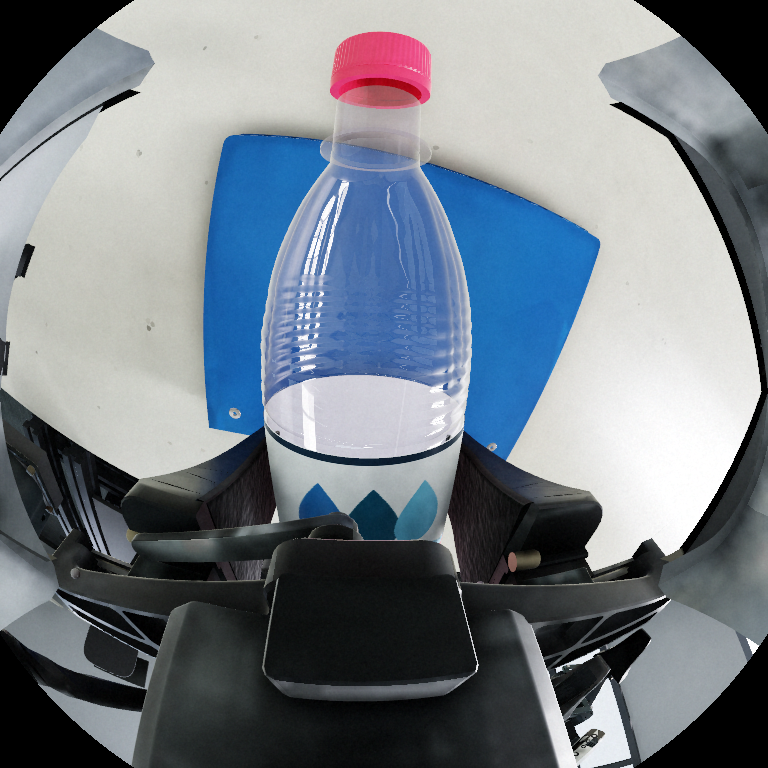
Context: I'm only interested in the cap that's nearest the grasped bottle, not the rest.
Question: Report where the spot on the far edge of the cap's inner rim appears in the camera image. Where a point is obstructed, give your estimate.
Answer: (379, 106)

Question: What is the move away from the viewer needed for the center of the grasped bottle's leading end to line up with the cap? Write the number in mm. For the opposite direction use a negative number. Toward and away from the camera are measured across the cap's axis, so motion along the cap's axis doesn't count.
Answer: 5

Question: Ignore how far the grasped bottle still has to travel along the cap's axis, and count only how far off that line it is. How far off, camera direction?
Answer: 5 mm too close to the camera.

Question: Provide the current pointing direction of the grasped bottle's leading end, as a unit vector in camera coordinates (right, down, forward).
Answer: [0.05, -0.95, -0.32]

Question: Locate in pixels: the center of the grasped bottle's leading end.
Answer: (378, 106)

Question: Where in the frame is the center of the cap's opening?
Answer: (380, 93)

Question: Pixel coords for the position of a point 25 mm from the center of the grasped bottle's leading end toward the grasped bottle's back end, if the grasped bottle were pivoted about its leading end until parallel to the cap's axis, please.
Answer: (373, 180)

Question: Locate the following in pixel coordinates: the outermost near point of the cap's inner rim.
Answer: (381, 77)

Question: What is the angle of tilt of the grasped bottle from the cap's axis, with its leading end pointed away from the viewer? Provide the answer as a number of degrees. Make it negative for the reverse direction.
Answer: 10.7

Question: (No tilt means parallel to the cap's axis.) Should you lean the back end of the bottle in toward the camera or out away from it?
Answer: away

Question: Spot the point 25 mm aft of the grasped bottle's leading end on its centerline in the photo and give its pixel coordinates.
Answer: (374, 176)

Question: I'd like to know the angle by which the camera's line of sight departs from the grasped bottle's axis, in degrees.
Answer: 58.5

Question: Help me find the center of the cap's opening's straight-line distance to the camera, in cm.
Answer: 11.4 cm

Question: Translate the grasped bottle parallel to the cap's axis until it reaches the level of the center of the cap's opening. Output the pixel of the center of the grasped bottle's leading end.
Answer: (380, 88)
